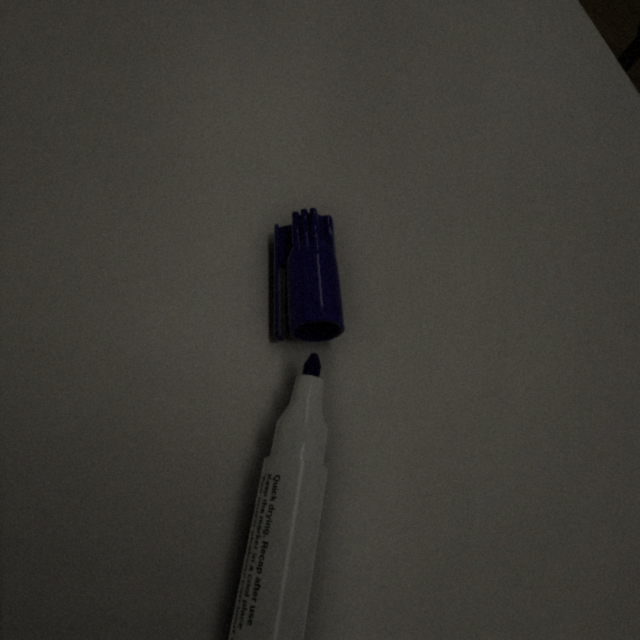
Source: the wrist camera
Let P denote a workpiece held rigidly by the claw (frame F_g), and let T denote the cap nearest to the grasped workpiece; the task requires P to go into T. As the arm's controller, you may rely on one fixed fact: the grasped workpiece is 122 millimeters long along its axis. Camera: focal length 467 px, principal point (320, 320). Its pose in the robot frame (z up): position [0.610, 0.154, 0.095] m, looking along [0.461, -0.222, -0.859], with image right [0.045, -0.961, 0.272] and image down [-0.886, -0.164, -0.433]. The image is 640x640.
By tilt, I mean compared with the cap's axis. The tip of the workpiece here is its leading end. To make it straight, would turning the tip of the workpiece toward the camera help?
Yes

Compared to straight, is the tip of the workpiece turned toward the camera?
No

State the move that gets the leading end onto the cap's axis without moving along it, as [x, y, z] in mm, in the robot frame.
[0.3, -2.7, -5.2]

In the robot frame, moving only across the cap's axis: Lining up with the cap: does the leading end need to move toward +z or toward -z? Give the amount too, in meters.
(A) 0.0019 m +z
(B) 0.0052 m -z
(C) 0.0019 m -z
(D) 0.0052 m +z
B

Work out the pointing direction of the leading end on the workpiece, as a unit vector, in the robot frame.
[0.99, -0.10, 0.04]

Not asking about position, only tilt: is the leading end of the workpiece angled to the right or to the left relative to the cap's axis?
right

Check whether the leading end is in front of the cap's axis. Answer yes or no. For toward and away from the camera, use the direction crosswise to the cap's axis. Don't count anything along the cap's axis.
yes

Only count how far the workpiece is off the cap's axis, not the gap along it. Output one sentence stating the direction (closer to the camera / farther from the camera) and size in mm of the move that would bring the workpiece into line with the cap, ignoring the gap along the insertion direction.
Move it 5.7 mm farther from the camera.
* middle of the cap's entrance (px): (317, 331)
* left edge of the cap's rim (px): (293, 333)
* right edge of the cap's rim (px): (340, 330)
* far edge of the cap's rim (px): (317, 340)
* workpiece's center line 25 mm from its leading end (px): (298, 448)
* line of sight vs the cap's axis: 66°
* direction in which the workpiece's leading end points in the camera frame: [0.15, -0.88, 0.45]
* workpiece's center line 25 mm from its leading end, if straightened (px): (321, 450)
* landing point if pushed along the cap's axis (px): (312, 323)
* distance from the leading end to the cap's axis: 0.0058 m
